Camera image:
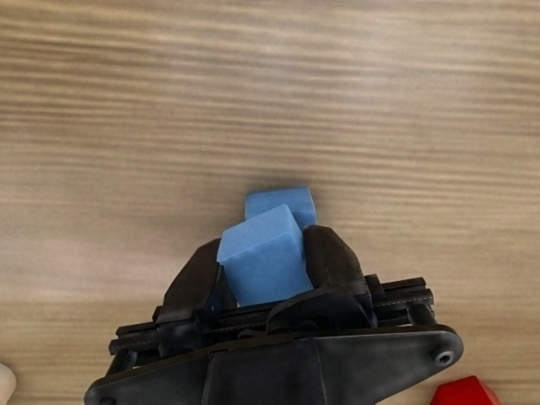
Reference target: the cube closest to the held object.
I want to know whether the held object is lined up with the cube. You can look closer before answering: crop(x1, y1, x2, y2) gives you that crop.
crop(150, 130, 340, 320)
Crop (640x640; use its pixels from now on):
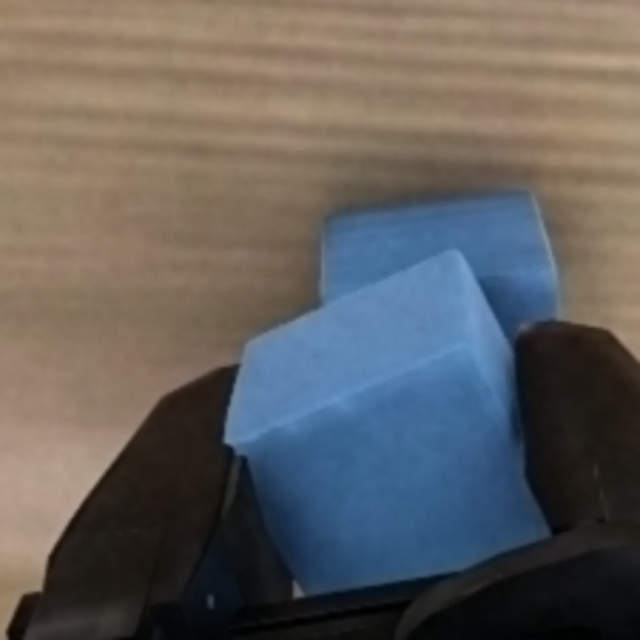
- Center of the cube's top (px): [449, 386]
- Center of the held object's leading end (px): [400, 388]
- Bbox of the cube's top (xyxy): [318, 269, 571, 495]
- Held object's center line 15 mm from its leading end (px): [398, 448]
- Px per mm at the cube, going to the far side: 6.9
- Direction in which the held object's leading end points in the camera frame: [0.01, -0.36, 0.93]
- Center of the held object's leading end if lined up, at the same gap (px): [451, 399]
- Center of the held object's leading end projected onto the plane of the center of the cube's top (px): [399, 375]
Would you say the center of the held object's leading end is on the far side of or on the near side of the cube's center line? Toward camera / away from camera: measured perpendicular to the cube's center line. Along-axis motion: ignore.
Near side
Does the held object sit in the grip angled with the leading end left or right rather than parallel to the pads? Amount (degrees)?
Right, 1 degree
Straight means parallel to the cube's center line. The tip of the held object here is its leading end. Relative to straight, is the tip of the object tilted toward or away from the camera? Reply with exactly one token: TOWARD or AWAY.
AWAY
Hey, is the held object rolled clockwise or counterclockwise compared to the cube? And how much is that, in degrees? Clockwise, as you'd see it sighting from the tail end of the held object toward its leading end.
Counterclockwise, 21 degrees
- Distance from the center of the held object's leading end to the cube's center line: 6.5 mm
